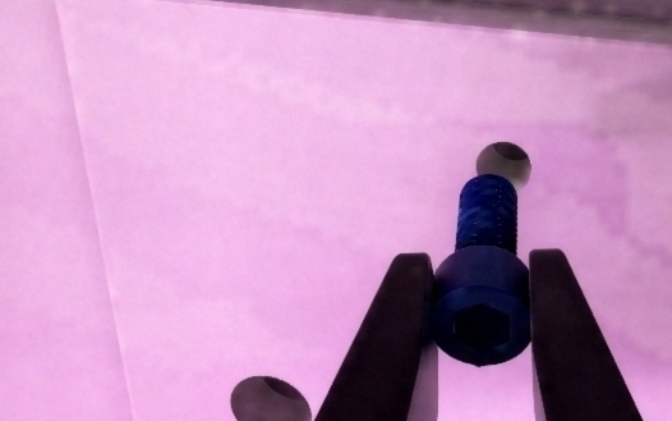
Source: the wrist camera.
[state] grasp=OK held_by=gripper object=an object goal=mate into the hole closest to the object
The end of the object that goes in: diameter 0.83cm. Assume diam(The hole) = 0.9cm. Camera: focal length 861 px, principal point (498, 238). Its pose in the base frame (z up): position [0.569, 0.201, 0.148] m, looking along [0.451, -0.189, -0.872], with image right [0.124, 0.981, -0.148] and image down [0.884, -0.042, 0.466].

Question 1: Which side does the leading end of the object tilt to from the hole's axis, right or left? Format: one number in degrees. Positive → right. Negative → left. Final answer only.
-9
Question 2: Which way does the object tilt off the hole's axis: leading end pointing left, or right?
Left
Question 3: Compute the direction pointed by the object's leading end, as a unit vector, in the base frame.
[-0.14, -0.10, -0.98]
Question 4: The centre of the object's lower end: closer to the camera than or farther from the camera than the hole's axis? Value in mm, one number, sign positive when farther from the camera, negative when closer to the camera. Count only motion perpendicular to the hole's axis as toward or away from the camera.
-3
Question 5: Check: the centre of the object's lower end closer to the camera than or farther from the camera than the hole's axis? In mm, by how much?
Closer, 3 mm
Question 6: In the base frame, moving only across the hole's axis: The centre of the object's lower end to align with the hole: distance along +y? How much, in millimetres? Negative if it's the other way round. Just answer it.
-1
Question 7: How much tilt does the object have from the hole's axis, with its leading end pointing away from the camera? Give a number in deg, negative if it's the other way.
-5
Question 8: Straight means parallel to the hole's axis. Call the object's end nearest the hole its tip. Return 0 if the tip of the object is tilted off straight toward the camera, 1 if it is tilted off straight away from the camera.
0
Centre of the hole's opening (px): (503, 168)
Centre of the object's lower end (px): (488, 196)
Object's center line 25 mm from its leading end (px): (480, 308)
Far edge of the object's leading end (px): (480, 218)
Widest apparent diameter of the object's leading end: 58 px
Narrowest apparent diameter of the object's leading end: 48 px
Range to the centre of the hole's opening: 14.1 cm
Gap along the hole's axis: 17 mm
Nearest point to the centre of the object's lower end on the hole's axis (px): (487, 213)
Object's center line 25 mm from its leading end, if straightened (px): (455, 285)
